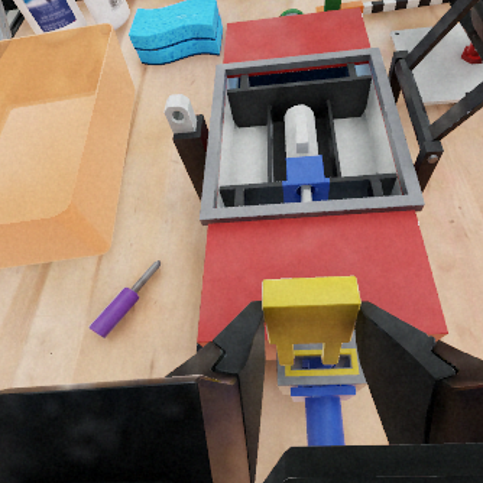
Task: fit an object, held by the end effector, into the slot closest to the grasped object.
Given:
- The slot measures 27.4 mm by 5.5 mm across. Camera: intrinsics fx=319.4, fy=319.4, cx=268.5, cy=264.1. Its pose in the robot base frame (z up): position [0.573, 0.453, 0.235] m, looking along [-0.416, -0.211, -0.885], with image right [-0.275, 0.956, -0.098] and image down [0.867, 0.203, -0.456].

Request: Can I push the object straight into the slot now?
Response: No. Swing the object's tail end 11° down in the image, pivoting on its lower end. Shift the object 6.2 mm right and 1.3 mm up in the image. Then guide it straight in.
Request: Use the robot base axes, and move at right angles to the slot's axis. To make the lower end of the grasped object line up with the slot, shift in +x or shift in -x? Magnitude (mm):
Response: 3.0 mm -x
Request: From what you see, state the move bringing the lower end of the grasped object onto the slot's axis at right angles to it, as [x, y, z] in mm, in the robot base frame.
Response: [-3.0, 5.6, 0.0]
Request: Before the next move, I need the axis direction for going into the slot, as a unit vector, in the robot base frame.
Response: [0.00, 0.00, -1.00]
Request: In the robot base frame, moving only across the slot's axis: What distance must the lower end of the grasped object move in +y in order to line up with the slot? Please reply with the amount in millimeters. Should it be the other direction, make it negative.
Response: 5.6
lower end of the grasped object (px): [308, 363]
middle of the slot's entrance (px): [320, 362]
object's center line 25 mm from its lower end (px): [308, 340]
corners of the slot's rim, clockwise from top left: [290, 356], [350, 354], [352, 368], [291, 370]
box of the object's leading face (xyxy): [281, 360, 335, 366]
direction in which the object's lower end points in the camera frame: [0.09, 0.61, 0.78]
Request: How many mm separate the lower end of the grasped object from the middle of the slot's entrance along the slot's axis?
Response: Unclear when looking along the axis: about 2 to 19 mm. A look from the side would help.
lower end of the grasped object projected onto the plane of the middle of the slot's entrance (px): [307, 365]
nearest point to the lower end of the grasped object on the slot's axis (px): [321, 360]
